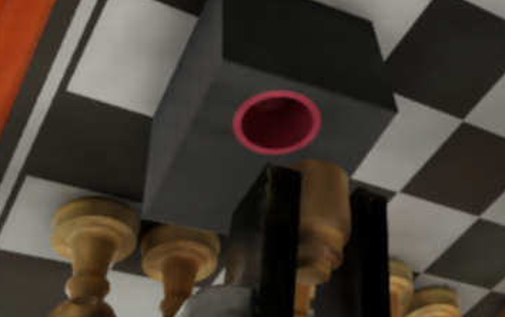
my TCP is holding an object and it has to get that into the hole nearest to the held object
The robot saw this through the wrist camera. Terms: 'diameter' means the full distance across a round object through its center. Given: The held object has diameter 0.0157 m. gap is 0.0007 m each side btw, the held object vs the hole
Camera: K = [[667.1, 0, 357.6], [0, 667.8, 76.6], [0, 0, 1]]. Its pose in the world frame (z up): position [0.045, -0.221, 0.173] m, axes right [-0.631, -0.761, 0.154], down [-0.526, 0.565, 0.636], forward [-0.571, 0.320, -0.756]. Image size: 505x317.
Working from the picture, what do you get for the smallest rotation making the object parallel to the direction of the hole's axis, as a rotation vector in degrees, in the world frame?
[11, 0, 0]
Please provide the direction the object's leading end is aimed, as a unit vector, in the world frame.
[0.00, -0.19, -0.98]
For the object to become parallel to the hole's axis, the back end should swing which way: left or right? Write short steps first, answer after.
Leading end at (315,176)
20 mm back along its center line: (311,260)
If it were straight, that would be at (325,253)
The difference has a component of 15.1 px left
At about 5.08 px/mm, that's 15.1 / 5.08 = 3.0 mm
Its back end leans asin(3.0 / 20) = 9° that way, so its leading end points right
Answer: right
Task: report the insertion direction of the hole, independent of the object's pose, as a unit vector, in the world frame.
[0.00, 0.00, -1.00]
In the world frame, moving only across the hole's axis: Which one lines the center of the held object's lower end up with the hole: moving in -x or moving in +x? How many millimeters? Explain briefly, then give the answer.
Move right ≈ -7.1 mm, along [-0.62, -0.78, 0.00]
Move away from the camera ≈ -0.6 mm, along [-0.78, 0.62, 0.00]
x: -7.1 × -0.62 + -0.6 × -0.78 = 4.9 mm
Answer: +x, 4.9 mm
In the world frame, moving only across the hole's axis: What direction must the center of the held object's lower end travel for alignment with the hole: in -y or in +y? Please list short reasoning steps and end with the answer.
Move right ≈ -7.1 mm, along [-0.62, -0.78, 0.00]
Move away from the camera ≈ -0.6 mm, along [-0.78, 0.62, 0.00]
y: -7.1 × -0.78 + -0.6 × 0.62 = 5.2 mm
Answer: +y
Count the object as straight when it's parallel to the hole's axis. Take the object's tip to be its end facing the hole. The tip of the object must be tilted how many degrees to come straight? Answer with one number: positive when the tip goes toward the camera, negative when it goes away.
-7°
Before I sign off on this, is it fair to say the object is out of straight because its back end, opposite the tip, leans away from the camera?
Yes
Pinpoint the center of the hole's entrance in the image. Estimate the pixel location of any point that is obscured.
(277,123)
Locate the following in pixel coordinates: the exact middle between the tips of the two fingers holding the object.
(306,205)
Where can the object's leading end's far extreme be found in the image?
(317,195)
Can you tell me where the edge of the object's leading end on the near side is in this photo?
(312,157)
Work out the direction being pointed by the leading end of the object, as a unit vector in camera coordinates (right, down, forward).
[-0.01, -0.73, 0.68]
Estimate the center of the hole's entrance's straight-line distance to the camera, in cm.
16.0 cm
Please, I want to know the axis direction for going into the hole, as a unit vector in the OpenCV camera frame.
[-0.15, -0.64, 0.76]
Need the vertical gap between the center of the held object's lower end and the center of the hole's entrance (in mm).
17.6 mm
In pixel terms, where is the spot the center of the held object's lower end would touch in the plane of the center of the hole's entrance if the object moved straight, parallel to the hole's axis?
(307,121)
